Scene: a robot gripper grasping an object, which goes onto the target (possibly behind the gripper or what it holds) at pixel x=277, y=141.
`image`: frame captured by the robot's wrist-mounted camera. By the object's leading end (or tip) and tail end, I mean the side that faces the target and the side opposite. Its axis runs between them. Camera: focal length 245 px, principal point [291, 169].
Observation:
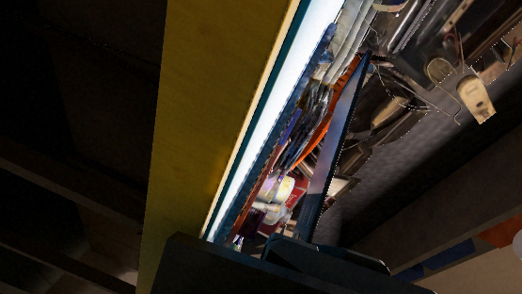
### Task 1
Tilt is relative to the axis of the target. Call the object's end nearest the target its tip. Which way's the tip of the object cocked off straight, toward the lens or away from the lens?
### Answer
Away
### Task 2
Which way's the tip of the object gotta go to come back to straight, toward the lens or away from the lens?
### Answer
Toward
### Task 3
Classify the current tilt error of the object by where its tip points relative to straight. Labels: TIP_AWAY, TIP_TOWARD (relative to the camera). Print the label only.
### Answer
TIP_AWAY
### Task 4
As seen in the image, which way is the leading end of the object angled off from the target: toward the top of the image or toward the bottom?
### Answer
bottom
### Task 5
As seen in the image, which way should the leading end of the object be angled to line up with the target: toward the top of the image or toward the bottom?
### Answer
top
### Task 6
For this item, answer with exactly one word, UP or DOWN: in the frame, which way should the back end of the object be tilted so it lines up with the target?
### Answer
DOWN
